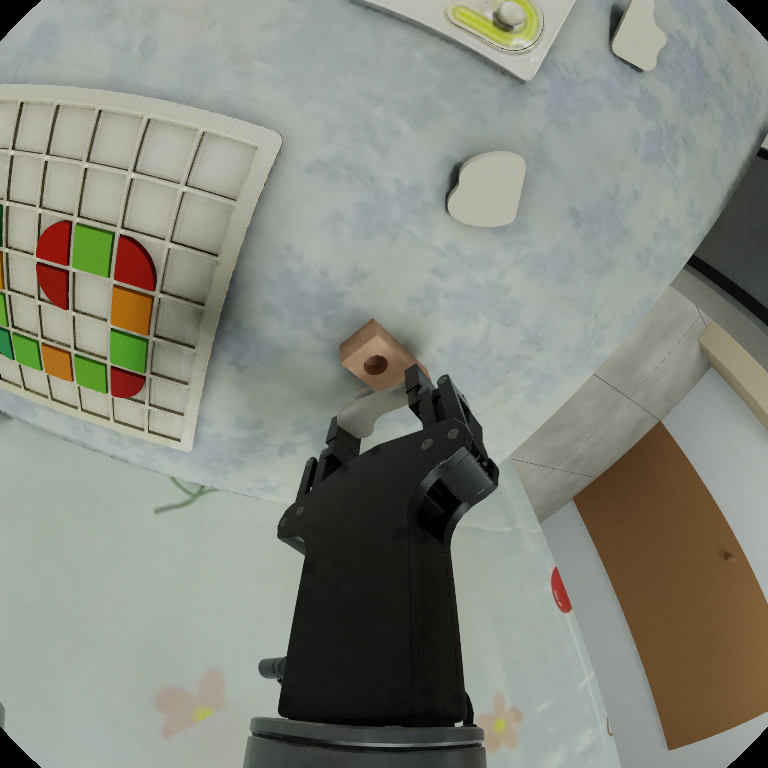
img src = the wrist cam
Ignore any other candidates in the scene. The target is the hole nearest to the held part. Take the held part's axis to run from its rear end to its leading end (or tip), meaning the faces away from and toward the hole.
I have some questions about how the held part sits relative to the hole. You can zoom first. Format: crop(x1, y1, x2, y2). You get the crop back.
crop(310, 340, 410, 440)
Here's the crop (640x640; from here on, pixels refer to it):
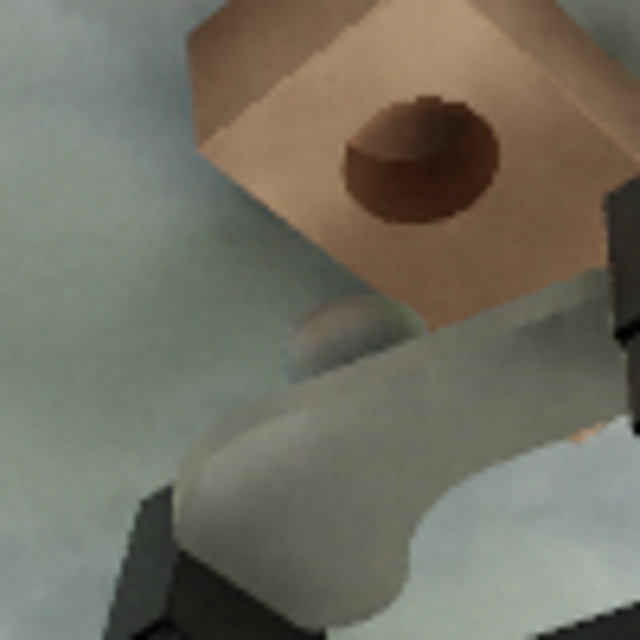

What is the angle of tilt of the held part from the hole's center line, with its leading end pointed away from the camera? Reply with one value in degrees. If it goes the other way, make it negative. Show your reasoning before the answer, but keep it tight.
If it were straight, the held part would be seen about 43° from end-on
It's seen about 44° from end-on
Its rear end leans 44 - 43 = 1° farther from the camera, so its leading end points closer to the camera
So: -1

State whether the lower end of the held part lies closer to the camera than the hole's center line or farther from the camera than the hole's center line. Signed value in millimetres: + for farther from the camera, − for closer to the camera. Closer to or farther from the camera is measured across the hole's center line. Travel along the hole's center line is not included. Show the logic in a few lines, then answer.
Leading end at (352, 329), hole at (421, 162)
Gap along the axis ≈ 16.3 mm
Pushed straight in, it lands at (331, 205)
Its miss has a component of 25.4 px farther from the camera
Scale that way ≈ 8.8 px/mm
Offset = 25.4 / 8.8 = 2.9 mm
So: 2.9

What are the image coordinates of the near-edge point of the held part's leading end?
(342, 283)

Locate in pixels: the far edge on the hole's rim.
(431, 223)

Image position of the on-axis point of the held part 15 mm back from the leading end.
(376, 459)

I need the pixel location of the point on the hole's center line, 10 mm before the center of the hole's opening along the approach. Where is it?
(437, 235)

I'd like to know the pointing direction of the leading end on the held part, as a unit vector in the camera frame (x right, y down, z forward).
[-0.16, -0.66, 0.73]

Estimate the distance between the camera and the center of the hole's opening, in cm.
19.9 cm

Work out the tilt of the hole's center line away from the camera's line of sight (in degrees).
39°
